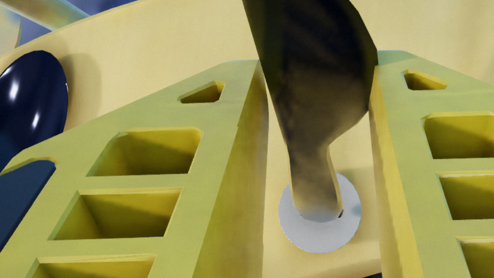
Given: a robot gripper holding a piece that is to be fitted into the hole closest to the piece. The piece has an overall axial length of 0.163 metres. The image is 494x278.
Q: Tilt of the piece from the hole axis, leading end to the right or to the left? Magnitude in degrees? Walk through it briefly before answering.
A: Leading end at (320, 218)
50 mm back along its center line: (318, 183)
If it were straight, that would be at (314, 223)
The difference has a component of 3.5 px to the right
At about 4.17 px/mm, that's 3.5 / 4.17 = 0.8 mm
Its rear end leans asin(0.8 / 50) = 1° that way, so its leading end points to the left
So: left, 1 degree
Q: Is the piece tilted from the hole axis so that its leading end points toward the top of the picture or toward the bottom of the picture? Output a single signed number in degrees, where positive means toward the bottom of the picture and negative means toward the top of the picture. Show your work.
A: Leading end at (320, 218)
50 mm back along its center line: (318, 183)
If it were straight, that would be at (314, 223)
The difference has a component of 40.0 px toward the top of the picture
At about 4.23 px/mm, that's 40.0 / 4.23 = 9.5 mm
Its rear end leans asin(9.5 / 50) = 11° that way, so its leading end points toward the bottom of the picture
So: +11
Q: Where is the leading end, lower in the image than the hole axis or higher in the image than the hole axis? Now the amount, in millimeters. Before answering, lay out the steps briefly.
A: Leading end at (320, 218), hole at (320, 210)
Gap along the axis ≈ 13.9 mm
Pushed straight in, it lands at (321, 217)
Its miss has a component of 6.6 px toward the bottom of the picture
Scale that way ≈ 3.12 px/mm
Offset = 6.6 / 3.12 = 2.1 mm
So: lower, 2.1 mm
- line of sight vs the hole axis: 2 degrees
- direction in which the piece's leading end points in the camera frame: [-0.02, 0.34, 0.94]
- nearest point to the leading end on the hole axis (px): (318, 211)
